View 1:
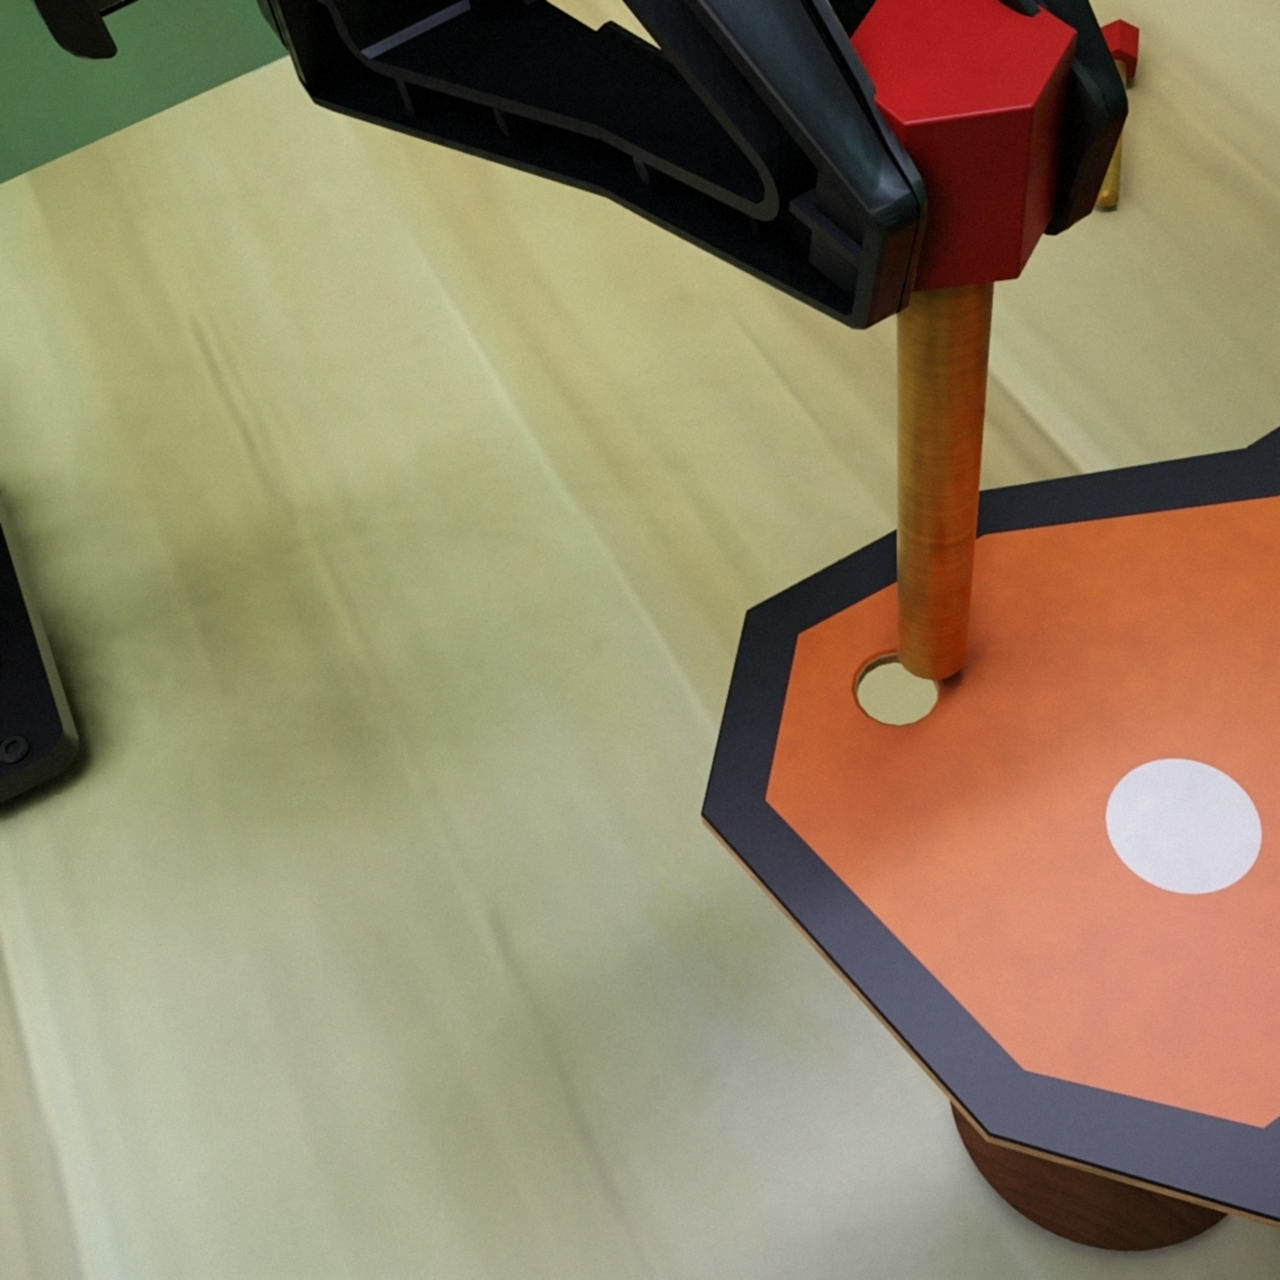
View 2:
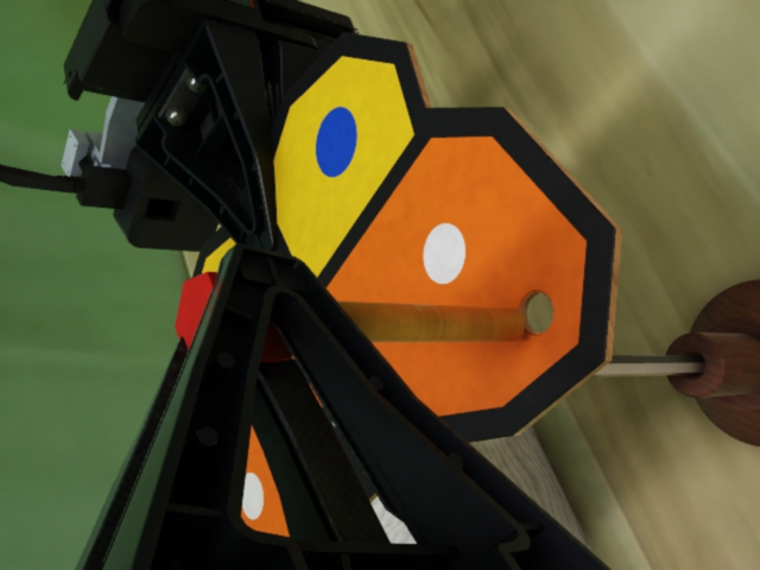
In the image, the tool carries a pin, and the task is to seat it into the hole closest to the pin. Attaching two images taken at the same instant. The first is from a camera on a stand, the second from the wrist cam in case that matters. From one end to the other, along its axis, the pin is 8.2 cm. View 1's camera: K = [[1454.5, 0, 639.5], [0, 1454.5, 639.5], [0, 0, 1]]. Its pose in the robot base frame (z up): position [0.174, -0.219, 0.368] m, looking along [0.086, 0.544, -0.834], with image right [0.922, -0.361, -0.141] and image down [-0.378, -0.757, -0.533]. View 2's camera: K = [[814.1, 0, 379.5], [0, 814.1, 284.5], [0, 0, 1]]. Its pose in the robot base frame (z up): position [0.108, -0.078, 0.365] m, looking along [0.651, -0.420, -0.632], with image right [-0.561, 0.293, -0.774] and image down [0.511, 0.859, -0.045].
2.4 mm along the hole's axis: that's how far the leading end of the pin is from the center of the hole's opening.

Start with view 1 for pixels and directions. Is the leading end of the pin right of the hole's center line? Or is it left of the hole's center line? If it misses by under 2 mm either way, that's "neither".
right
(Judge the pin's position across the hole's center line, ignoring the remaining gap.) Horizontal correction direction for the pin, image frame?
left
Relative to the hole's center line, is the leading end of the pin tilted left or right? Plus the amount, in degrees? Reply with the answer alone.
right, 0.4°
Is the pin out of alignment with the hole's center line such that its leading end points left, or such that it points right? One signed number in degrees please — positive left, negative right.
-0.4
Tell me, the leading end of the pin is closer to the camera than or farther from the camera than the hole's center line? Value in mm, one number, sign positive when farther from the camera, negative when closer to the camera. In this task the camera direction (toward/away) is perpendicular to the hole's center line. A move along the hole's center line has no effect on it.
3
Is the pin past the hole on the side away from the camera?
Yes
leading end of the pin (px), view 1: (931, 657)
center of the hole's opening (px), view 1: (897, 686)
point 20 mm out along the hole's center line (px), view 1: (898, 592)
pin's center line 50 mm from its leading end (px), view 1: (942, 361)
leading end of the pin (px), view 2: (516, 325)
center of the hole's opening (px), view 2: (535, 313)
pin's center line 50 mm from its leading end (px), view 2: (346, 322)
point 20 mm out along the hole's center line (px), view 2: (475, 310)
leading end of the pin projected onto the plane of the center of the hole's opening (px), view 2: (522, 325)
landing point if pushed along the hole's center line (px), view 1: (931, 667)
